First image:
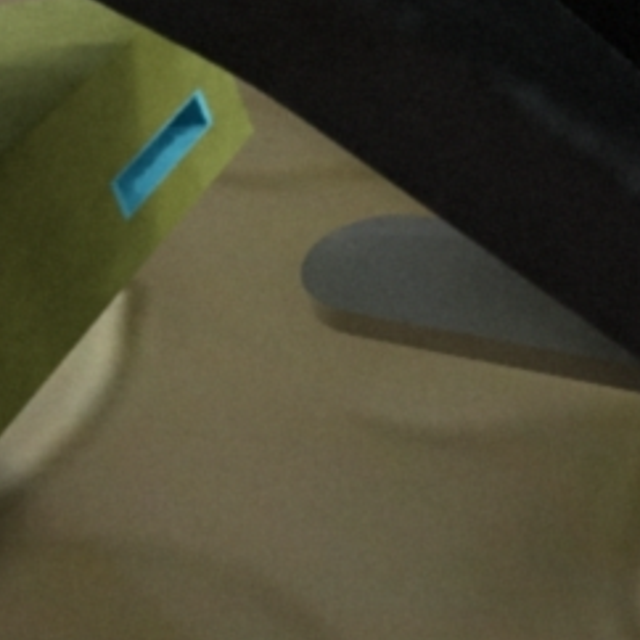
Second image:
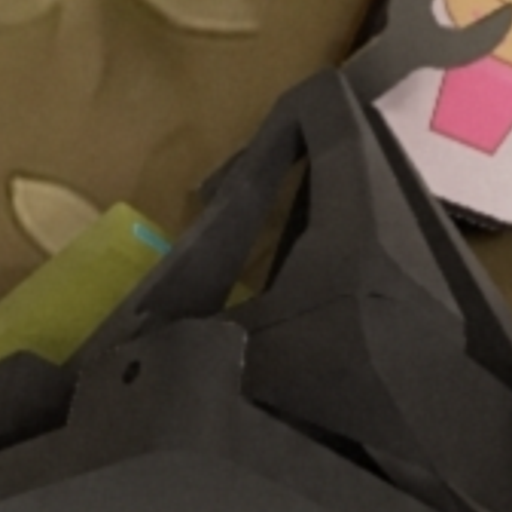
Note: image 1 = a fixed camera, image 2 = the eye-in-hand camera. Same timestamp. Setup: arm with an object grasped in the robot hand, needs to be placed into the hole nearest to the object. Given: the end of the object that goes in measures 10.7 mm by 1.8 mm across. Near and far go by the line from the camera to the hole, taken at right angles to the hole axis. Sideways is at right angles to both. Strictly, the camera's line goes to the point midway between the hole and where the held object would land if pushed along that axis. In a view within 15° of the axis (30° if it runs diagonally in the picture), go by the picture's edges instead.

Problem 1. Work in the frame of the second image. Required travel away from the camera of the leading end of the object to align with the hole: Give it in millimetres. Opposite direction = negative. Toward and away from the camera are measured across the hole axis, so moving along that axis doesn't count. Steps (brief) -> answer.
The second image: leading end at (205, 203), hole at (157, 243)
The first image: leading end at (312, 261), hole at (164, 151)
Let g be the gap along the axis, d the offset away from the second image's camera, and s the offset downward in the second image
s ≈ -0.3 mm
In the second image it looks 13.6 mm out along the axis: 0.82 g + 0.57 d = 13.6
In the first image it looks 7.6 mm across the axis (down is positive): 1.0 d + 0.03 s = 7.6
Solving: g = 11.3 mm, d = 7.6 mm
Answer: -7.6
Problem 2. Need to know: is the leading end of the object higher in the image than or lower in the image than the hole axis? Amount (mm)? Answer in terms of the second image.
Higher, 0.3 mm
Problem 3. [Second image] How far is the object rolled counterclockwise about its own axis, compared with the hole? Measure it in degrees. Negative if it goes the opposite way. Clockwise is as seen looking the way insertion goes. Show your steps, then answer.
Across its leading end, its midline runs from (194, 193) to (217, 213)
Matched to the hole, that would run from (194, 194) to (217, 213)
So it's rolled about 2° clockwise
Answer: -2
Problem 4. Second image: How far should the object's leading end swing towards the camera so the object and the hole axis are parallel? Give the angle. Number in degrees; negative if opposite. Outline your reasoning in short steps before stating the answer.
Leading end at (205, 203)
50 mm back along its center line: (383, 62)
If it were straight, that would be at (378, 68)
The difference has a component of 8.7 px farther from the camera
At about 1.42 px/mm, that's 8.7 / 1.42 = 6.1 mm
Its back end leans asin(6.1 / 50) = 7° that way, so its leading end points closer to the camera
Answer: -7
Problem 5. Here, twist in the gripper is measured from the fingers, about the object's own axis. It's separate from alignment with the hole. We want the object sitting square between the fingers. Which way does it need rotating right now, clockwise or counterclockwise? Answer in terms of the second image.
It needs rotating counterclockwise, by 6°.
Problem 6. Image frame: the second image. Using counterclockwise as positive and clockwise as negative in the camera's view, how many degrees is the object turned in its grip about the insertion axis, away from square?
-6°
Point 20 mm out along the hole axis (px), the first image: (423, 139)
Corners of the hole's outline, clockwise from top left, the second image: (137, 225), (177, 252), (176, 260), (136, 233)
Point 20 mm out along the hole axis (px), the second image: (220, 194)
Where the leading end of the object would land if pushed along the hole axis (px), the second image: (171, 230)
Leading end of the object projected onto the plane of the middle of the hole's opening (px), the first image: (174, 258)
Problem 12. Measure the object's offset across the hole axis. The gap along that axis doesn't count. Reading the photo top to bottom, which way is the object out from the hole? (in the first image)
Toward the bottom
